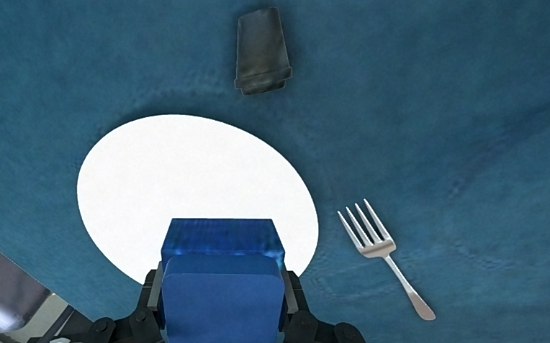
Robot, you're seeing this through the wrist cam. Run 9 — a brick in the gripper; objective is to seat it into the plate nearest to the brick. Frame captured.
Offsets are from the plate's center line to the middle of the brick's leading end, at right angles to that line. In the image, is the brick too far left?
No
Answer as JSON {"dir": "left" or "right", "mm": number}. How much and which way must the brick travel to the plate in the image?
{"dir": "left", "mm": 29}
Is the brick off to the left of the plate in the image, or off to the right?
It's off to the right.
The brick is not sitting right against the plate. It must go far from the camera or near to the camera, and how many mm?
Far from the camera, by 26 mm.
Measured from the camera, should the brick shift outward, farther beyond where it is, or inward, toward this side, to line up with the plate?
Outward
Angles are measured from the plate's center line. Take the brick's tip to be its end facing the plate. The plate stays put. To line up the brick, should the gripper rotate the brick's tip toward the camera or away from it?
Rotate the tip 14.8° toward the camera.
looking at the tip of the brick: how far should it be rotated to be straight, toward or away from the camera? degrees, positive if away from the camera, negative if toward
-14.8°
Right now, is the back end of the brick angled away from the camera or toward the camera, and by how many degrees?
Toward the camera, 14.8 degrees
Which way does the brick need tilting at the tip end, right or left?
Right
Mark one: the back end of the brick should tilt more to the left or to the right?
left
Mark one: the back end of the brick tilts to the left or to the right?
right
